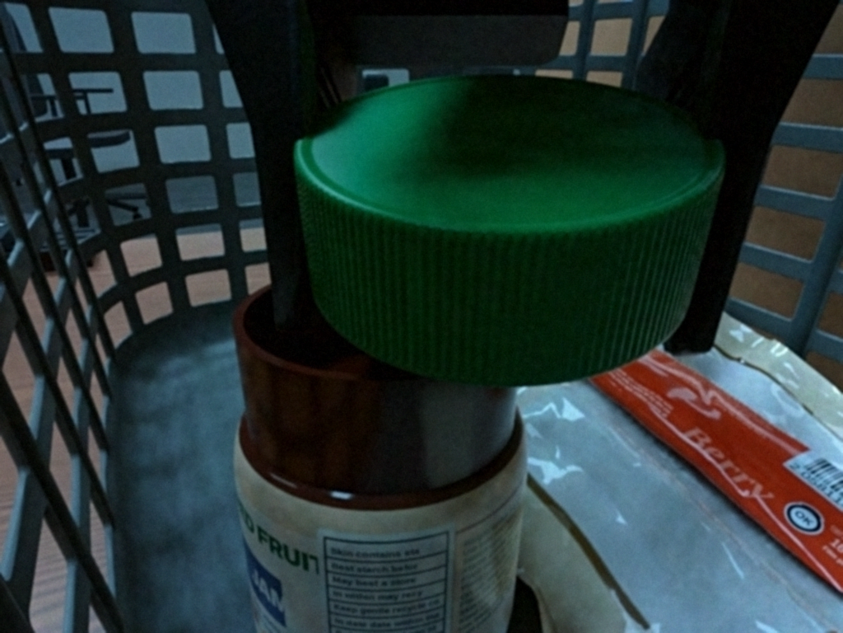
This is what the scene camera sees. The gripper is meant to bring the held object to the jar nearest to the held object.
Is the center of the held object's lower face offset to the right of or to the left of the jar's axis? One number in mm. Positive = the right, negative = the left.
+21.7
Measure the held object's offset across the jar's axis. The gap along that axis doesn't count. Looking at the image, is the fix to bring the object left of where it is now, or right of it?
The fix is to bring it left.
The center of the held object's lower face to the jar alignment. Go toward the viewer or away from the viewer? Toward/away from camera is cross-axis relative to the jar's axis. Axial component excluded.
Away
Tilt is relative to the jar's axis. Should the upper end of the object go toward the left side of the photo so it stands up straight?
No
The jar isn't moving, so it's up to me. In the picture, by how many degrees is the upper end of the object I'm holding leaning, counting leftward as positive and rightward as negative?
2°
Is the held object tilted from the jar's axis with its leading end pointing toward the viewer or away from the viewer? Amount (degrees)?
13° away
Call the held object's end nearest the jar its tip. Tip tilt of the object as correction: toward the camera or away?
As correction, the tip should be tilted 13° toward the camera.
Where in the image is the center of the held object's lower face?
[494, 260]
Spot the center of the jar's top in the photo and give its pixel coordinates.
[381, 307]
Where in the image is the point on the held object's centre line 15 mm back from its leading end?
[498, 185]
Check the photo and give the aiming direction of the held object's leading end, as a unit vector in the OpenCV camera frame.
[0.03, 0.79, 0.61]
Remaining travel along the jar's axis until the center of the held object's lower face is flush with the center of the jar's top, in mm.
12.3 mm
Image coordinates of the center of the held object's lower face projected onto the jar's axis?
[380, 249]
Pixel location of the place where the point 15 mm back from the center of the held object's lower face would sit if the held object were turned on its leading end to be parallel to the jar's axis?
[499, 179]
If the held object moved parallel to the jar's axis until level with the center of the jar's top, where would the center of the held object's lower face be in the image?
[490, 321]
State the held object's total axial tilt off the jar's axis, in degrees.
13
